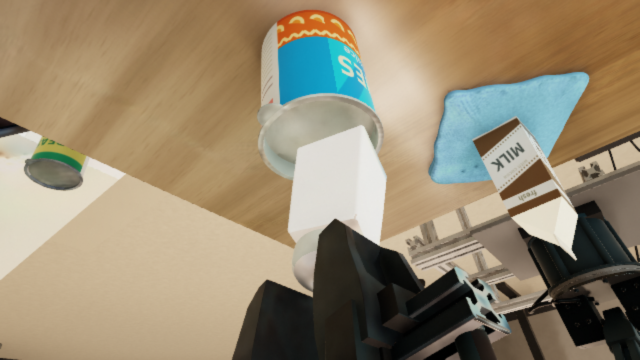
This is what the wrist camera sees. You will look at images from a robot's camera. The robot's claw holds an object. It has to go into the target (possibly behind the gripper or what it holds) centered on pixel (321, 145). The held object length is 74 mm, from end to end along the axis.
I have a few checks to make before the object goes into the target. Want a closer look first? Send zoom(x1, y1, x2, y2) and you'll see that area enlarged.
zoom(180, 20, 450, 290)
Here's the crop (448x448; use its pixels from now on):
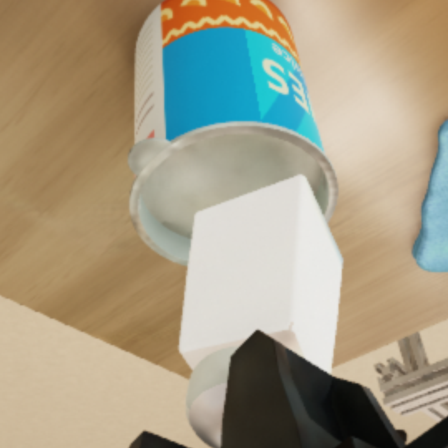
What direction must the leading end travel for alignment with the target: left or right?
Left
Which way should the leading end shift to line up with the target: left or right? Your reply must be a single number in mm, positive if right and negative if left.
-8.7
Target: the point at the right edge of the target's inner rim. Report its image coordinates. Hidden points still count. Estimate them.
x=329, y=193
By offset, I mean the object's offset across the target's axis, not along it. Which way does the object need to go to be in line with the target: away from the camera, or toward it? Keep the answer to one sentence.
It needs to go away from the camera.
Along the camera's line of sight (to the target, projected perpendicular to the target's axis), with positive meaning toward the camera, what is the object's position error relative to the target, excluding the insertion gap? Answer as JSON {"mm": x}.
{"mm": 1.9}
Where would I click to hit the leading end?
x=267, y=236
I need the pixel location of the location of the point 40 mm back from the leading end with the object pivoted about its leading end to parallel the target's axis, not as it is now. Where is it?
x=286, y=351
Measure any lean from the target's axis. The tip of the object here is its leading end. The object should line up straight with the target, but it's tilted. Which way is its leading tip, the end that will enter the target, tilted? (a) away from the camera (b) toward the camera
a
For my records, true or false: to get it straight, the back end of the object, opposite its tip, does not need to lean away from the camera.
False
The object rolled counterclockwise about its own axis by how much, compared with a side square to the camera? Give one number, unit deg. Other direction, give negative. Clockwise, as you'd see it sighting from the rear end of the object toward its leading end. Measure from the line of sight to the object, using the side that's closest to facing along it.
26.0
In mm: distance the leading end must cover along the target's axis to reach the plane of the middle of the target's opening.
15.2 mm
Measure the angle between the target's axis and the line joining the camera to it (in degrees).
47.1°
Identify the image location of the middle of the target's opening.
x=234, y=207
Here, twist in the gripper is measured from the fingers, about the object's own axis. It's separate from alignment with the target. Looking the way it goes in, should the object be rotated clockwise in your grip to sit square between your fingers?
No
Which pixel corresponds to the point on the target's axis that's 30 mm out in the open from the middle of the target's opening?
x=244, y=283
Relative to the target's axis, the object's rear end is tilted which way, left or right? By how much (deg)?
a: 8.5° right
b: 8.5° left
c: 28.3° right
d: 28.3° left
b
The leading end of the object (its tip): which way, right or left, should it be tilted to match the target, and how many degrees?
Left, 8.5°
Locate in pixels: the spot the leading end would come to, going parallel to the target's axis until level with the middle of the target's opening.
x=261, y=199
